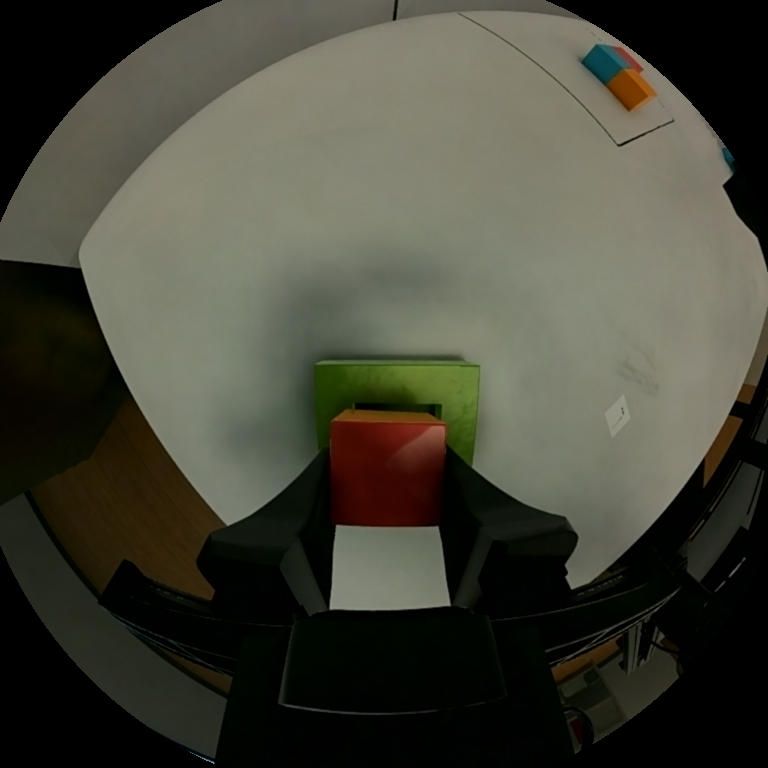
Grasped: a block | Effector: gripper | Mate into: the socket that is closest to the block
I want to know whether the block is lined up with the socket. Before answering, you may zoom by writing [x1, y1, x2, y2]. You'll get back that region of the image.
[290, 350, 510, 570]
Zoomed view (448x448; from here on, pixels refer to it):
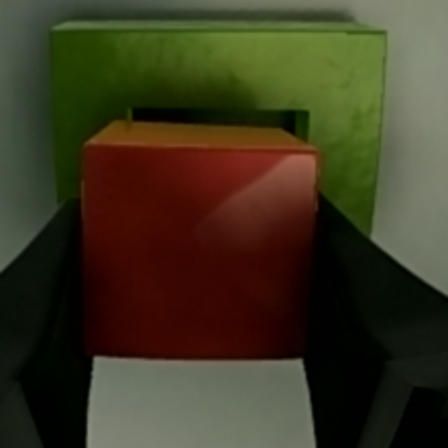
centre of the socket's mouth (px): (217, 194)
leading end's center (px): (195, 207)
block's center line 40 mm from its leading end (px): (199, 260)
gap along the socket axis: 9 mm
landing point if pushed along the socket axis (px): (194, 194)
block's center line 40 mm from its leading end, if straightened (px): (202, 293)
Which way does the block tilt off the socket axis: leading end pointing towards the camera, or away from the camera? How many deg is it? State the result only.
away, 9 degrees
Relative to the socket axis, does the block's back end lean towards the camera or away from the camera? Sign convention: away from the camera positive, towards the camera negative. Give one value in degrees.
-9
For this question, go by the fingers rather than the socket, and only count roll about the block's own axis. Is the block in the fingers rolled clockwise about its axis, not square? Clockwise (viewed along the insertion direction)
yes
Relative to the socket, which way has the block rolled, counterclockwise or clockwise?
clockwise
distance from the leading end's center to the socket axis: 6 mm
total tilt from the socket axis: 9 degrees
